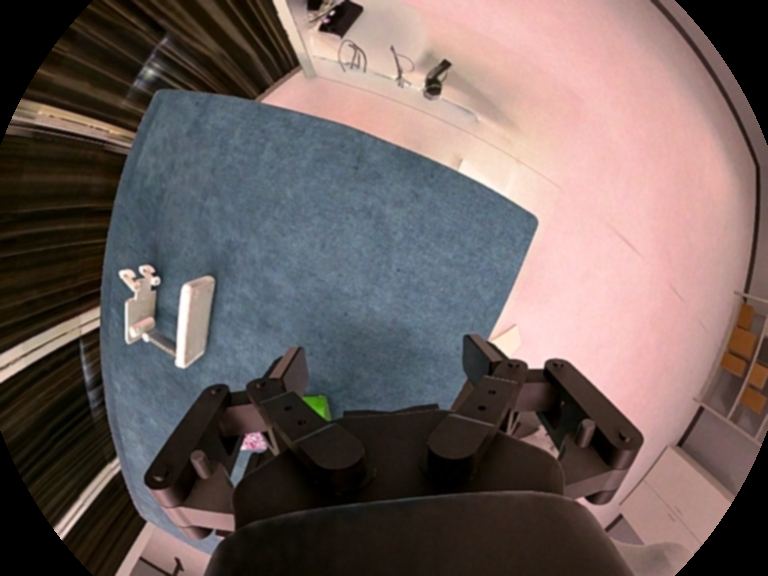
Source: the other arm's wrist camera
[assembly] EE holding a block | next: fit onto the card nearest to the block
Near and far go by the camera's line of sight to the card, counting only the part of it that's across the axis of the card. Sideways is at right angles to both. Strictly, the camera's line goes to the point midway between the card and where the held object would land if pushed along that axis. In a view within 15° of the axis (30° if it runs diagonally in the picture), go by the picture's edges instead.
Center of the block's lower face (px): (308, 414)
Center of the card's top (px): (311, 421)
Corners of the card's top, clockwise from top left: (285, 396), (326, 395), (336, 443), (298, 442)
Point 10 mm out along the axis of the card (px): (310, 425)
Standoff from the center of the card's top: 10.0 mm
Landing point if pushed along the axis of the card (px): (309, 409)

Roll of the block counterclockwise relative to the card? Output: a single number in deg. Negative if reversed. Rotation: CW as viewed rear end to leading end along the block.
1

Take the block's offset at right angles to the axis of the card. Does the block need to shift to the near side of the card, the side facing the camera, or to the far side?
far

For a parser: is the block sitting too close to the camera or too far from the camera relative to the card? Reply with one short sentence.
It is too close to the camera.

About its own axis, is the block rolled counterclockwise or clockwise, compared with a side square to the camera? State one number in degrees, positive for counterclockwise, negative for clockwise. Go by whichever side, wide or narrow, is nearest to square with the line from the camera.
21

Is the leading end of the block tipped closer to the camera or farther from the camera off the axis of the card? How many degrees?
Closer, 5 deg

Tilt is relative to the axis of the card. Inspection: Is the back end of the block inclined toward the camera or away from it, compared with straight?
The back end is inclined 5° away from the camera.

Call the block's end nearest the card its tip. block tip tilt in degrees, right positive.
-4

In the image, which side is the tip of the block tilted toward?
Left
